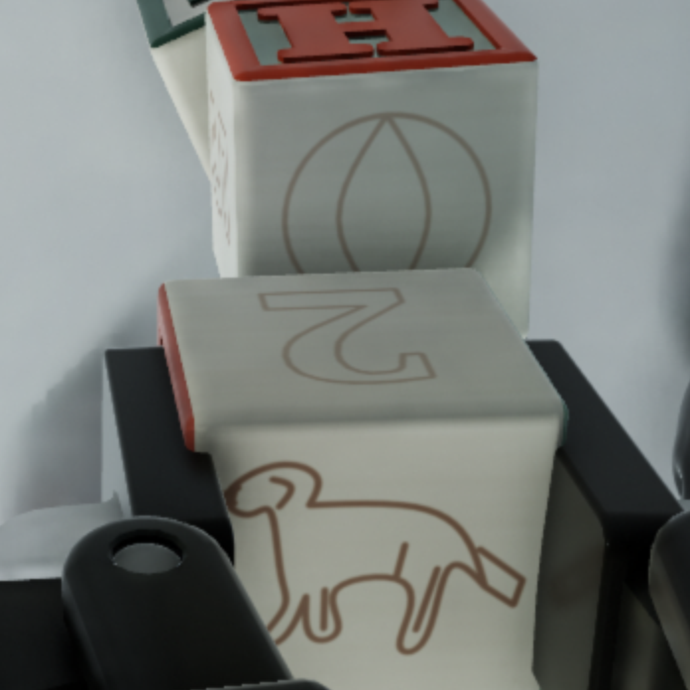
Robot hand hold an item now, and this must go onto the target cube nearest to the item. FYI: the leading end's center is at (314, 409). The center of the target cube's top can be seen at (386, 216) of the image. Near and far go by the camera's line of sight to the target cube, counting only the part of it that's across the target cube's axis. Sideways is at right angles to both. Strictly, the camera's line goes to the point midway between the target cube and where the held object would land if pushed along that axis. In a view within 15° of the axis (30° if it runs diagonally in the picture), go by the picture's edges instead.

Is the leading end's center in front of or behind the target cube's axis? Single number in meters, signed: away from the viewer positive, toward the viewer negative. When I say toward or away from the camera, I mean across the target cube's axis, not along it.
0.012
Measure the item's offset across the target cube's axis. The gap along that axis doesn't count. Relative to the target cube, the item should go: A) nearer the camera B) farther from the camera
A
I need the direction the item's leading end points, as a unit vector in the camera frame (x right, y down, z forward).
[-0.02, -0.38, 0.92]
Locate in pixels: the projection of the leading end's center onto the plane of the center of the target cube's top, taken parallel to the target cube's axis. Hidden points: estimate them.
(300, 369)
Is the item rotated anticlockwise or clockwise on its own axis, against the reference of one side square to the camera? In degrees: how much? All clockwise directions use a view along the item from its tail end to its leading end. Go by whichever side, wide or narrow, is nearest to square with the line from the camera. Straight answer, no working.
20° clockwise
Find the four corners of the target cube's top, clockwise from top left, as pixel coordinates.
(232, 76), (543, 54), (531, 347), (240, 367)
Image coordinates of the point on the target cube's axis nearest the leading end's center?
(405, 250)
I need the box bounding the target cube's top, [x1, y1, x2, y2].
[232, 54, 543, 367]
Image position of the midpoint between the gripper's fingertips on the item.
(324, 441)
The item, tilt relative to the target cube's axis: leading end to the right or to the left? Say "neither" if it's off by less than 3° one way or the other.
neither
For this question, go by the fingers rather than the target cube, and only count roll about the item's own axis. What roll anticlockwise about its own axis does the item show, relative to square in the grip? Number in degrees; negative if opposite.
1
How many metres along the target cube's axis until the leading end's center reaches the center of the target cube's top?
0.009 m
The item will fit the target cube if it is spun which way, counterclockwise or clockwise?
counterclockwise
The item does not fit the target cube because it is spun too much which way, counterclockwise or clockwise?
clockwise
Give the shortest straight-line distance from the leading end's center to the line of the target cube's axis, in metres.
0.018
